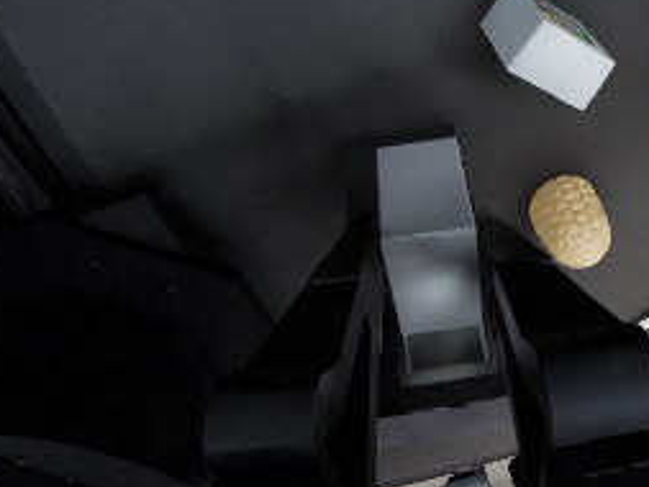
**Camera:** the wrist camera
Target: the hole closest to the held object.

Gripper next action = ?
Move the held object 2 mm nearer to the camera. Then guide it straight in.
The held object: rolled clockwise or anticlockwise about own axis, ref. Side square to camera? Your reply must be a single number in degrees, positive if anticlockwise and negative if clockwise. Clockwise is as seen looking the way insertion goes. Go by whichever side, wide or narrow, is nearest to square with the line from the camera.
-0.6
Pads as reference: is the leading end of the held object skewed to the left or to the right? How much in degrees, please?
right, 0.4°
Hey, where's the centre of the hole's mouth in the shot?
(440, 314)
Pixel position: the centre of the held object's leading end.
(435, 281)
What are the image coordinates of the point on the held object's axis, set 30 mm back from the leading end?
(424, 202)
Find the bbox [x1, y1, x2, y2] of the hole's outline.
[396, 262, 490, 372]
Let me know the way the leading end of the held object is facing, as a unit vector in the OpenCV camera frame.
[0.14, 0.79, 0.59]
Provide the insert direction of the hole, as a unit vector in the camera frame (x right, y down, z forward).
[0.14, 0.78, 0.62]
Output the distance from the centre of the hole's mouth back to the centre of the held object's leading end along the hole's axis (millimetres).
14 mm
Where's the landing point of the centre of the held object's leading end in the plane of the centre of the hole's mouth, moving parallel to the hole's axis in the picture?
(439, 310)
